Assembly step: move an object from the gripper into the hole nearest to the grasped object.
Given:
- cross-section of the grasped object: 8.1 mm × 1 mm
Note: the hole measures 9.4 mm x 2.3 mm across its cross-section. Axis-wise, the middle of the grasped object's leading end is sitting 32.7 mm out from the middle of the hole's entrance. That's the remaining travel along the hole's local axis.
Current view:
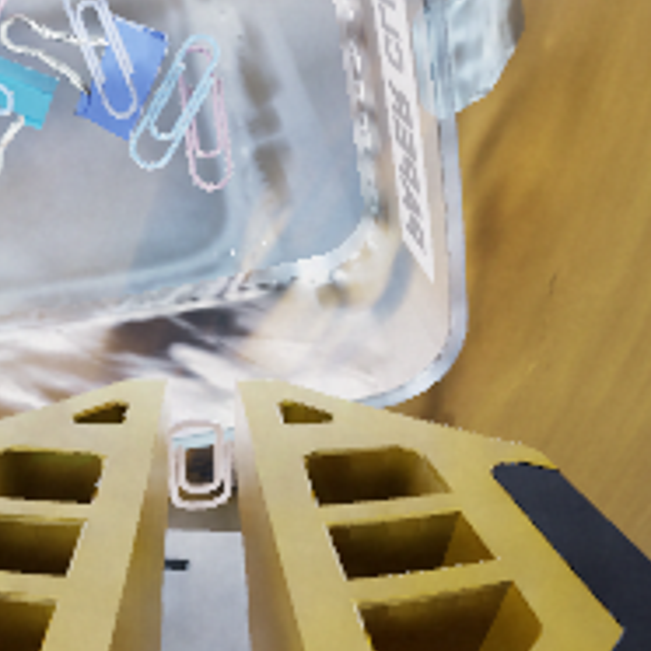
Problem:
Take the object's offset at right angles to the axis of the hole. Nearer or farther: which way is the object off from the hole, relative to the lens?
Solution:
Nearer

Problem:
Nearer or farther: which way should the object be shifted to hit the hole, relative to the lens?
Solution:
Farther

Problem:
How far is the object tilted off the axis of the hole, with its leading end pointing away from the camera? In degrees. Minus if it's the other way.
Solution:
5

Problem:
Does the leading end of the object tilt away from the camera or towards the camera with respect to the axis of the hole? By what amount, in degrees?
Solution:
Away, 5°

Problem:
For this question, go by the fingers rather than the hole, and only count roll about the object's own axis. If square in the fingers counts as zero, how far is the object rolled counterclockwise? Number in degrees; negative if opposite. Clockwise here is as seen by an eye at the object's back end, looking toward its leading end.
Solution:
6

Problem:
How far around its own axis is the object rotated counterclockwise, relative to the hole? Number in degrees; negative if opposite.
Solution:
6

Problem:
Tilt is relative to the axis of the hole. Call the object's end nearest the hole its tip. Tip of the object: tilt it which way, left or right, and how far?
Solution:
6° to the left

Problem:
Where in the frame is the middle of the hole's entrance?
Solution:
(164, 563)

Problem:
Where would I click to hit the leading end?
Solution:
(201, 506)

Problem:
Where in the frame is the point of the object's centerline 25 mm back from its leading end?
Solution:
(199, 434)

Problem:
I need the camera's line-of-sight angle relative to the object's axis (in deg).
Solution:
20°

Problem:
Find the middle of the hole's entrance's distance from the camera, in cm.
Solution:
15.2 cm

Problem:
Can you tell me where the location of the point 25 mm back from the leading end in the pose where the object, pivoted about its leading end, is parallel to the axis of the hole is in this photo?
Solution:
(225, 422)

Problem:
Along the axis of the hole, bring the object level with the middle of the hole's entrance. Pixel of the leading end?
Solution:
(180, 577)

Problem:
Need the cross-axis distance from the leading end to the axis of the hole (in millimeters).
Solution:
4 mm
